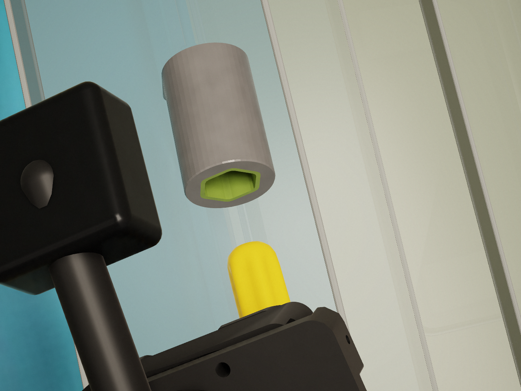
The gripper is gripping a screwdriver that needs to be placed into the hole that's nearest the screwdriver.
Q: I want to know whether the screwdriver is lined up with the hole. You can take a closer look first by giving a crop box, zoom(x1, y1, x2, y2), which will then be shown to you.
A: zoom(110, 170, 310, 370)
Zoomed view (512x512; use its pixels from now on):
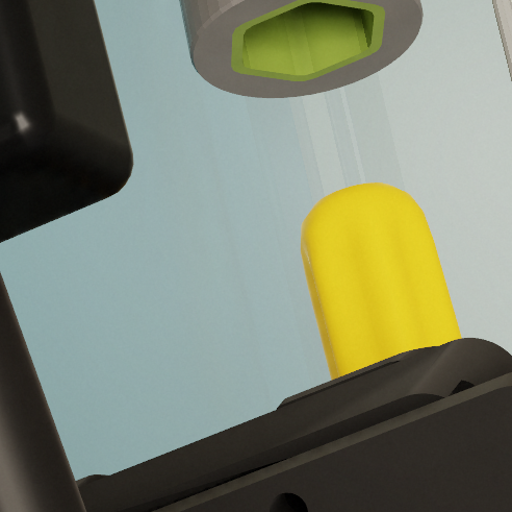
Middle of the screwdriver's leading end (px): [352, 194]
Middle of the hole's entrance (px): [307, 39]
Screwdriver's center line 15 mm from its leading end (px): [380, 299]
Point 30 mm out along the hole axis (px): [349, 234]
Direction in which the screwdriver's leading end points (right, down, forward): [-0.25, -0.89, 0.38]
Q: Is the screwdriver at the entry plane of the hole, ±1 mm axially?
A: No
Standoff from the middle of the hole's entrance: 0.0250 m
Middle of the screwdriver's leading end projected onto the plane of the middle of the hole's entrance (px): [316, 32]
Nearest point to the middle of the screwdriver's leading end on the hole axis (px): [342, 201]
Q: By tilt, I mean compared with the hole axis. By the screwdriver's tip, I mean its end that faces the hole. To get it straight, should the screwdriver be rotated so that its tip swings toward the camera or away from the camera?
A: Away from the camera
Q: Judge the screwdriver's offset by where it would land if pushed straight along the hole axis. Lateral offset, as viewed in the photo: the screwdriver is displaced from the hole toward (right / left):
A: Right
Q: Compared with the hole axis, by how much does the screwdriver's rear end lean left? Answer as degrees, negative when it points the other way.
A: -3
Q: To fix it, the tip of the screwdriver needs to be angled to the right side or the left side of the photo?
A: It needs to be angled to the right side.
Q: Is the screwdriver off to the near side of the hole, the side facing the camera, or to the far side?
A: near
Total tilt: 7 degrees
